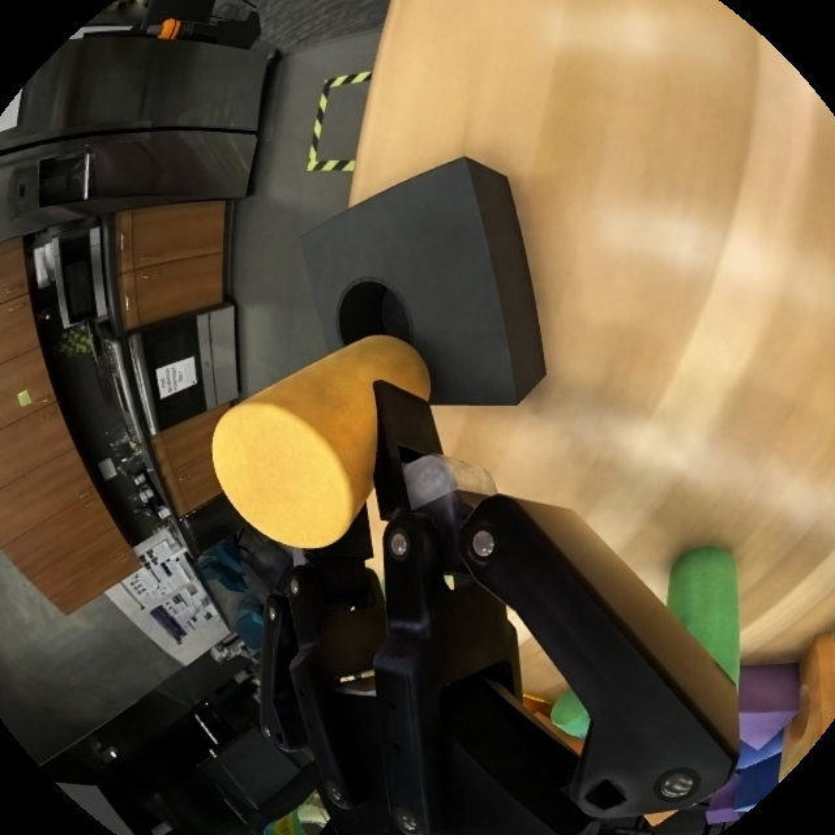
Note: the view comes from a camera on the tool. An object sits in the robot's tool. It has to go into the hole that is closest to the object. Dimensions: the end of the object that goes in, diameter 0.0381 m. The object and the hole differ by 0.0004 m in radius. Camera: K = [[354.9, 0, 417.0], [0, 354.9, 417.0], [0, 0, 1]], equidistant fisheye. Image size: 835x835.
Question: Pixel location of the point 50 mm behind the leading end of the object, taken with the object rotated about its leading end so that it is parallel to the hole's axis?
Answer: (279, 435)

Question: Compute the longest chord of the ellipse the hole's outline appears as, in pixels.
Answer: 93 px

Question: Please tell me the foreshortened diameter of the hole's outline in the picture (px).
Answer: 68 px

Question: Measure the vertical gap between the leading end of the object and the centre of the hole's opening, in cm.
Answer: 0.8 cm

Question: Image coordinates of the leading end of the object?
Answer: (383, 382)

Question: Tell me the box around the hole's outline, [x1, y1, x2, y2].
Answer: [339, 281, 409, 372]

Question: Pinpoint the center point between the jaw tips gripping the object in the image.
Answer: (357, 423)

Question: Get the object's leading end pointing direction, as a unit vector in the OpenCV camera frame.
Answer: [0.24, -0.38, 0.89]

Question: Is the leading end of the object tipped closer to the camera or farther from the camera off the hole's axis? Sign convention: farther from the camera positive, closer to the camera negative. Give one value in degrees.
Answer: 21

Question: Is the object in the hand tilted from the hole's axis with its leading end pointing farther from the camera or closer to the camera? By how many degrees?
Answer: Farther, 21°

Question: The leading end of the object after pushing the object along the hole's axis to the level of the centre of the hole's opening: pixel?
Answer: (396, 375)

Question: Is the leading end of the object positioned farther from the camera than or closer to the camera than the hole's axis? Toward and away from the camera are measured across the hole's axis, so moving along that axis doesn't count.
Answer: Closer

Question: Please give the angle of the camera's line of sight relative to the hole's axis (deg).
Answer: 44°

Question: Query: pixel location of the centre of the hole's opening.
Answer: (371, 327)

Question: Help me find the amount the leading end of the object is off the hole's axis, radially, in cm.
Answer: 2.2 cm

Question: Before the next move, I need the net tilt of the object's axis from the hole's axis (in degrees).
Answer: 22°
